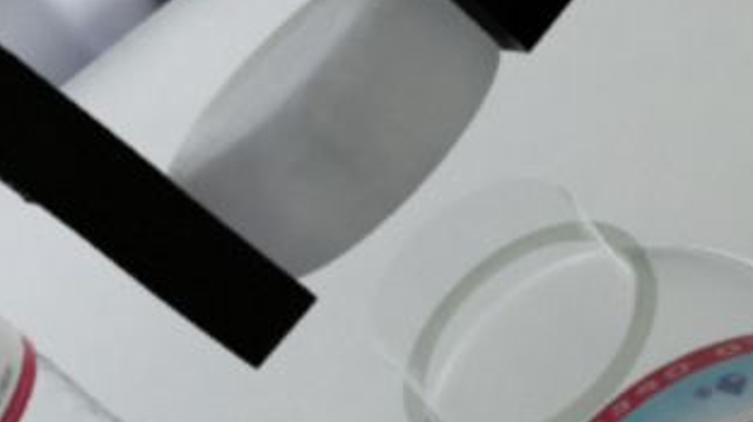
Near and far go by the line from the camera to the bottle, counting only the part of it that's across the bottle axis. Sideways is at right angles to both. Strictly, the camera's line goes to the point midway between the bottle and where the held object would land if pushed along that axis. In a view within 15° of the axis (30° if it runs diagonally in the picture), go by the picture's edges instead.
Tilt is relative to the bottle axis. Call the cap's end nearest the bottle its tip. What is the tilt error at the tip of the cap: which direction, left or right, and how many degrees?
Right, 8°

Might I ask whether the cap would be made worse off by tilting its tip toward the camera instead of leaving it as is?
Yes

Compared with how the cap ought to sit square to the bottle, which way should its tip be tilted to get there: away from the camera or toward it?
Away from the camera

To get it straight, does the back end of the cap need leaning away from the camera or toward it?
Toward the camera
